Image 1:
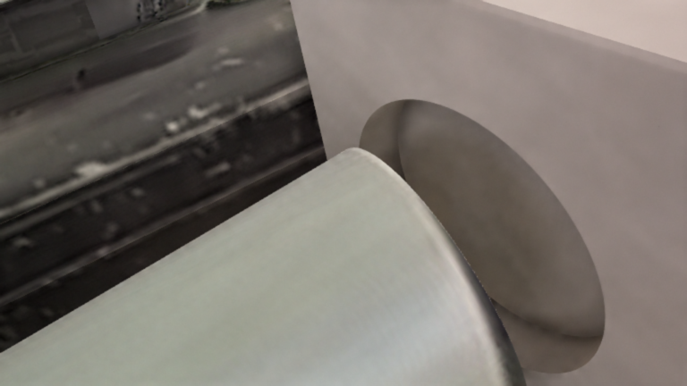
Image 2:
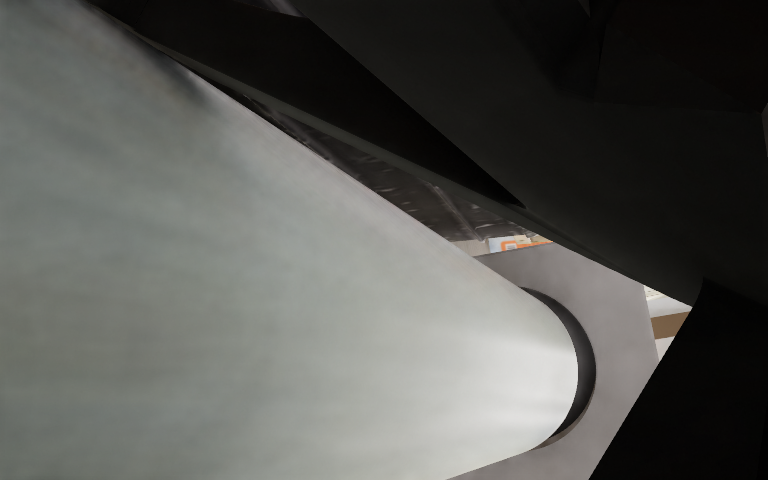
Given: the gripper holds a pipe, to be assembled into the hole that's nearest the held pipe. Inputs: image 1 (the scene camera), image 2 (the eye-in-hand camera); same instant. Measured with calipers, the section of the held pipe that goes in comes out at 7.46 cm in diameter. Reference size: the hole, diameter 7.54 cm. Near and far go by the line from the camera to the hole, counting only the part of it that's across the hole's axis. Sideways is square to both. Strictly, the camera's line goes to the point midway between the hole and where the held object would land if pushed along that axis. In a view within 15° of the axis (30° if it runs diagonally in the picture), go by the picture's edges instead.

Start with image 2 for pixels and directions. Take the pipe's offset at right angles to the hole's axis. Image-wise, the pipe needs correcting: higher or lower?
Lower
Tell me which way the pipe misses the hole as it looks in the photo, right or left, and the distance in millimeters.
Left, 6.5 millimeters
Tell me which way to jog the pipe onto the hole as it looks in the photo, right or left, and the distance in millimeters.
Right, 6.5 millimeters
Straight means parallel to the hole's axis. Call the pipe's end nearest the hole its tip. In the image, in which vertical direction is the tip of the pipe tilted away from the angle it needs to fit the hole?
Down
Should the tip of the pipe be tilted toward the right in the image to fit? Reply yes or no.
no
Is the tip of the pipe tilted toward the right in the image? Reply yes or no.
yes
